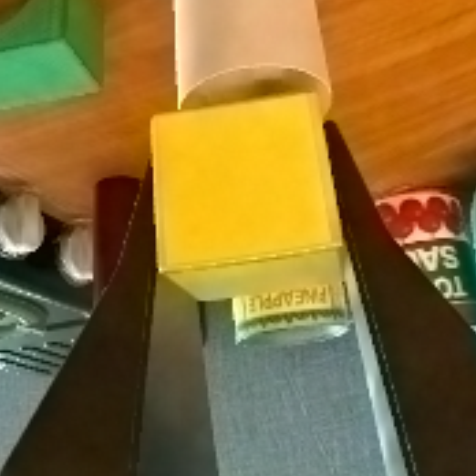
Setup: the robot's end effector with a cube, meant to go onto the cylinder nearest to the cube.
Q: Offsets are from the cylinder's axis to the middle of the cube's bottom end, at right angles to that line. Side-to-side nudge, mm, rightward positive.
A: 2 mm
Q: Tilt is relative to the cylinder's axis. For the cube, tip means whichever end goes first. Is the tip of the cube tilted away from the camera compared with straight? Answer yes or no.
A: no
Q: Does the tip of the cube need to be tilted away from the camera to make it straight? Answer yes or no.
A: yes
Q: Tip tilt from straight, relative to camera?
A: 6.8° toward the camera.
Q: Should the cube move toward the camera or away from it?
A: toward
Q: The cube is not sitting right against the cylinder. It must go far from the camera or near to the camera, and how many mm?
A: Near to the camera, by 3 mm.
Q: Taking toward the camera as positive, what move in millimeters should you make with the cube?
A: 3 mm
